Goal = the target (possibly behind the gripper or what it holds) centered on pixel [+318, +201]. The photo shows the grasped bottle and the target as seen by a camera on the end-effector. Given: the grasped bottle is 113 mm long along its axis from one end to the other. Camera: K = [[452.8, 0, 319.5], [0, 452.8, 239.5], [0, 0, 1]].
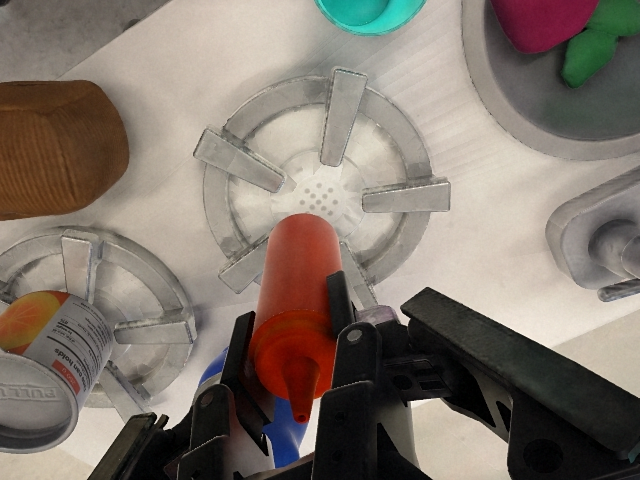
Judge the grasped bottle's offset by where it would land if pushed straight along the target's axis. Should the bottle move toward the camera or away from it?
toward

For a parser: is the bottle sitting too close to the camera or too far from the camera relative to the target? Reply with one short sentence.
It is too far from the camera.

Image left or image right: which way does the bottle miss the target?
Image left

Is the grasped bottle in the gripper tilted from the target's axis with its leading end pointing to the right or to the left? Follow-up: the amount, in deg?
0°

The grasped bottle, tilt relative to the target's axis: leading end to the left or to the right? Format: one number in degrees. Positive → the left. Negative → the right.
0

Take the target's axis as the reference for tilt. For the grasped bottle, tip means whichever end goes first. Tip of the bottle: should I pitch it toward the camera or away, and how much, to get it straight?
Away, 2°

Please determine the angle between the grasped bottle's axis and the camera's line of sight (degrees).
25

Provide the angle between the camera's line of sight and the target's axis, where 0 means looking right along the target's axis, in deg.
18

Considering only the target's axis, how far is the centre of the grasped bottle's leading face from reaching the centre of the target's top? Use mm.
34.2 mm

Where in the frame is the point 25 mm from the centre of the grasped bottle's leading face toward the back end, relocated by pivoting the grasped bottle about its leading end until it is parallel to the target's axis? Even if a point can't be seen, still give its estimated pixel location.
(302, 267)

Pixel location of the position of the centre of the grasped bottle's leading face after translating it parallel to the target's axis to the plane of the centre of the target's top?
(304, 221)
